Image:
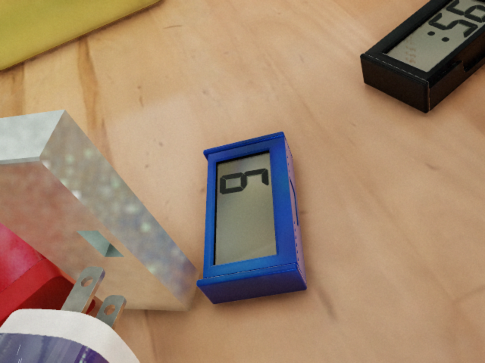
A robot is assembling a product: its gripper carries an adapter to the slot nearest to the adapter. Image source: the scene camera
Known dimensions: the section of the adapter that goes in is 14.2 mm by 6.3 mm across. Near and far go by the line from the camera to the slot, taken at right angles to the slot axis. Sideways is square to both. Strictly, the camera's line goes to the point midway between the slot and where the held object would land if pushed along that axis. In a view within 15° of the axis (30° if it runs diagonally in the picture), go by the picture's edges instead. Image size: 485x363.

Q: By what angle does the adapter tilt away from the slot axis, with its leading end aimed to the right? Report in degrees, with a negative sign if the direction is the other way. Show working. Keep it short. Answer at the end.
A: Leading end at (107, 282)
20 mm back along its center line: (71, 353)
If it were straight, that would be at (79, 359)
The difference has a component of 9.7 px to the left
At about 4.31 px/mm, that's 9.7 / 4.31 = 2.3 mm
Its rear end leans asin(2.3 / 20) = 7° that way, so its leading end points to the right
Answer: 7
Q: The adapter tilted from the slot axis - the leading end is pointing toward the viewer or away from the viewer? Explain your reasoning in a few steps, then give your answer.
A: Leading end at (107, 282)
20 mm back along its center line: (71, 353)
If it were straight, that would be at (79, 359)
The difference has a component of 2.4 px toward the viewer
At about 0.93 px/mm, that's 2.4 / 0.93 = 2.6 mm
Its rear end leans asin(2.6 / 20) = 7° that way, so its leading end points away from the viewer
Answer: Away
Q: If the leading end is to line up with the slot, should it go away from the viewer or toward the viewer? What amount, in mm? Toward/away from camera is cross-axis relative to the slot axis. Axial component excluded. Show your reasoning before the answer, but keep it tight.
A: Leading end at (107, 282), slot at (101, 244)
Gap along the axis ≈ 10.9 mm
Pushed straight in, it lands at (120, 246)
Its miss has a component of 3.8 px toward the viewer
Scale that way ≈ 1.48 px/mm
Offset = 3.8 / 1.48 = 2.6 mm
Answer: Away, 2.6 mm
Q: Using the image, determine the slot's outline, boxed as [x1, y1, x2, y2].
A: [76, 230, 124, 256]
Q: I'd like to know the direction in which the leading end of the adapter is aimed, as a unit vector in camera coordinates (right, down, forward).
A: [0.22, -0.68, 0.70]
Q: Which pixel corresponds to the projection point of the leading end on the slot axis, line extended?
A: (87, 279)
